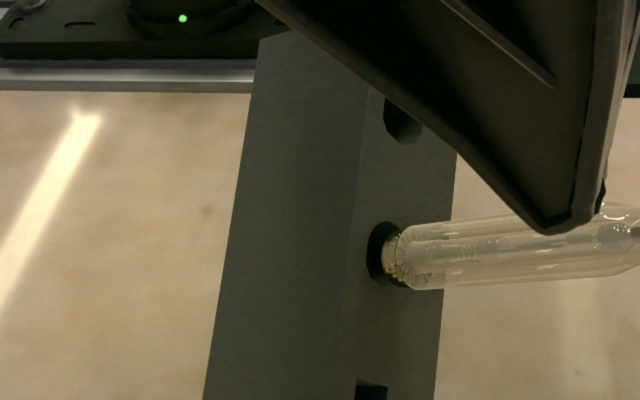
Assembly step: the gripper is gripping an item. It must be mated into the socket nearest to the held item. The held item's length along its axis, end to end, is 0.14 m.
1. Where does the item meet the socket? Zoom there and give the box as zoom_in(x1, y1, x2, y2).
zoom_in(290, 90, 600, 400)
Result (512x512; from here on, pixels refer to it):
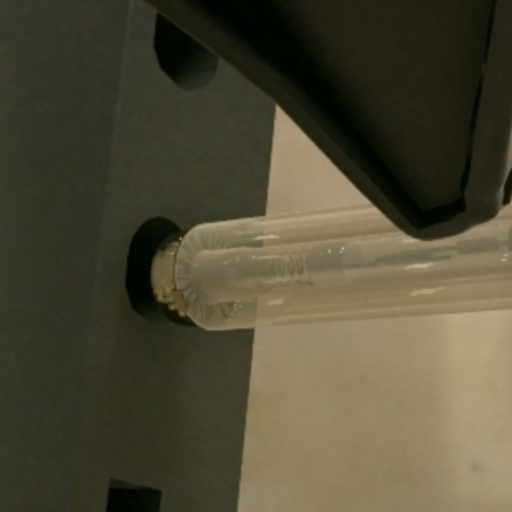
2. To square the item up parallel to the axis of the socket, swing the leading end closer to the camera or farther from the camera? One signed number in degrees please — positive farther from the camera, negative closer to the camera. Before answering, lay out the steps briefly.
If it were straight, the item would be seen about 52° from end-on
It's seen about 52° from end-on
Its rear end leans 52 - 52 = 0°
Answer: 0
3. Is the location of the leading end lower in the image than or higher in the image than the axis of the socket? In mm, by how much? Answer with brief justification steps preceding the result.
Leading end at (173, 280), socket at (160, 272)
Gap along the axis ≈ 5.6 mm
Pushed straight in, it lands at (141, 282)
Its miss has a component of 8.5 px down in the image
Scale that way ≈ 7.15 px/mm
Offset = 8.5 / 7.15 = 1.2 mm
Answer: Lower, 1.2 mm
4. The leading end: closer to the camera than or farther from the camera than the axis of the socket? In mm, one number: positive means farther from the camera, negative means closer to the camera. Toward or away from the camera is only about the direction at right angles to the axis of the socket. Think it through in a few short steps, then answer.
Leading end at (173, 280), socket at (160, 272)
Gap along the axis ≈ 5.6 mm
Pushed straight in, it lands at (141, 282)
Its miss has a component of 19.3 px closer to the camera
Scale that way ≈ 4.44 px/mm
Offset = 19.3 / 4.44 = 4.3 mm
Answer: -4.3
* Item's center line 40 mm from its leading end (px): (435, 254)
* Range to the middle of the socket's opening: 22.3 cm
